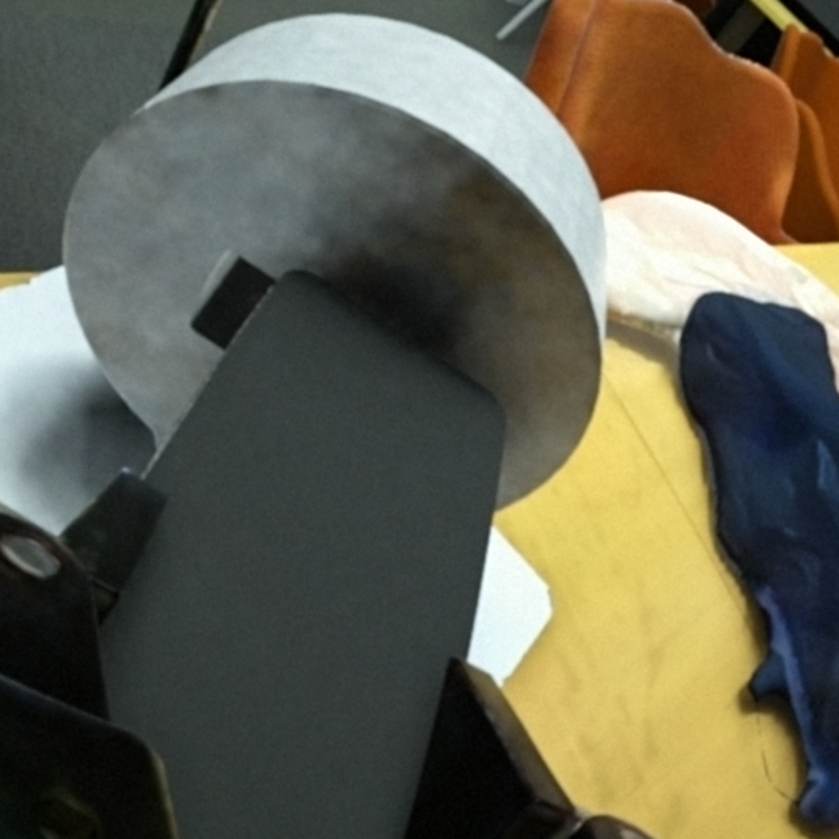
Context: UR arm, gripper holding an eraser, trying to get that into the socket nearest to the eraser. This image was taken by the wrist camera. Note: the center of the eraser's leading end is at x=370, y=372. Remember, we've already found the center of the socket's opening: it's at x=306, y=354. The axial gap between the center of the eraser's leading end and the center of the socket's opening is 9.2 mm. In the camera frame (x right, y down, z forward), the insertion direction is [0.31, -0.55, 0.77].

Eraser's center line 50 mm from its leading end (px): x=293, y=563
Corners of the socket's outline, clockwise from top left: x=225, y=246, x=442, y=384, x=377, y=446, x=183, y=324
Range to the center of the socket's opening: 17.0 cm
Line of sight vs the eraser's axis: 39°
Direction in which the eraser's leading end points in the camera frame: [0.27, -0.47, 0.84]
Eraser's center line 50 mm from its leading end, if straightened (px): x=282, y=579
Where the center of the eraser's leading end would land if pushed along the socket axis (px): x=382, y=342

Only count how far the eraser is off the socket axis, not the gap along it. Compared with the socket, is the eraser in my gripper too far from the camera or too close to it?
It's too close to the camera.

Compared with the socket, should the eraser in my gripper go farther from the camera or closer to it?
It should go farther from the camera.

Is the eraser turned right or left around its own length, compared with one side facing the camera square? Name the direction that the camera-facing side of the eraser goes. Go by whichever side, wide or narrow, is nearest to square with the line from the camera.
Right

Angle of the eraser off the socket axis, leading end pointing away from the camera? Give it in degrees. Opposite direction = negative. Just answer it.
7

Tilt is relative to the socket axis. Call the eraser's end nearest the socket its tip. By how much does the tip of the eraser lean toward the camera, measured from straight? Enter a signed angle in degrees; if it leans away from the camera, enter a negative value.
-7°
